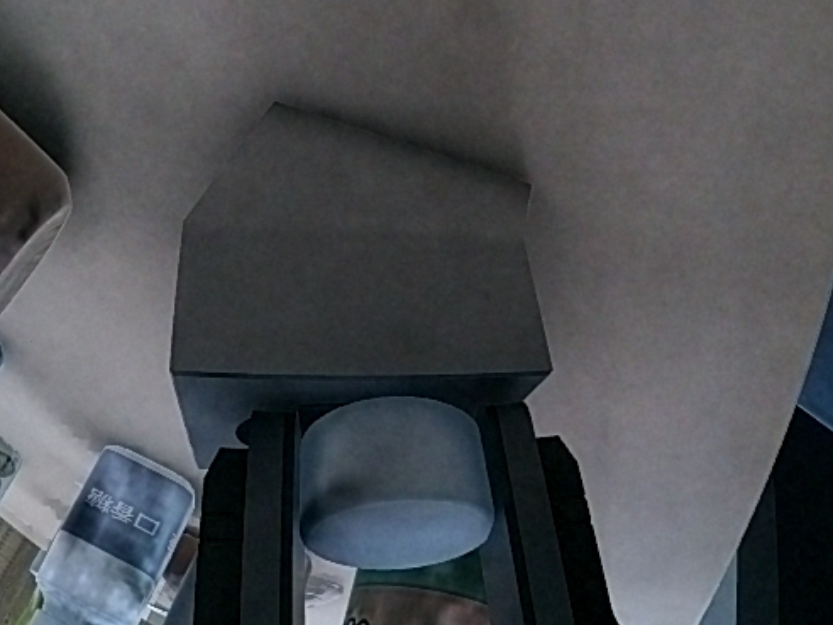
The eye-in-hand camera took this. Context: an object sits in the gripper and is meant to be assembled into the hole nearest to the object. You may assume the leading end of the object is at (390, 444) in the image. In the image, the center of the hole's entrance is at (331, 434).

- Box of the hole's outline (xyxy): [235, 402, 426, 458]
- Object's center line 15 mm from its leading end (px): (398, 526)
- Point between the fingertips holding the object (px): (390, 469)
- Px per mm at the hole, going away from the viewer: 1.6
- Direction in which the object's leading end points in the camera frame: [-0.09, -0.60, 0.80]
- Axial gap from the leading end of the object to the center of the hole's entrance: 5 mm
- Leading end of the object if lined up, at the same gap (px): (332, 458)
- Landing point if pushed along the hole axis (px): (388, 418)
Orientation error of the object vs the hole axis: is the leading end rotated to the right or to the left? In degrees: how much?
Right, 1°
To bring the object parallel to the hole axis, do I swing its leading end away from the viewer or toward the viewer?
Toward
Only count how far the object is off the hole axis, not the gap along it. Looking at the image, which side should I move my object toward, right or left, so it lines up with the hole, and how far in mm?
Left, 10 mm
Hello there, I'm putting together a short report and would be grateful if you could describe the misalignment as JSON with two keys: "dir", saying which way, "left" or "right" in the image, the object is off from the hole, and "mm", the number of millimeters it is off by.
{"dir": "right", "mm": 10}
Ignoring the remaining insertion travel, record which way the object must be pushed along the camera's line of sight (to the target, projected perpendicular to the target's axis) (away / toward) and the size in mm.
Away, 7 mm
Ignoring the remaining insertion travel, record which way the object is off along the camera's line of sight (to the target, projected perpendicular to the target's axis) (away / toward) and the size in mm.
Toward, 7 mm
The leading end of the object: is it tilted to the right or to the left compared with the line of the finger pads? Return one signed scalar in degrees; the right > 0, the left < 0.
0
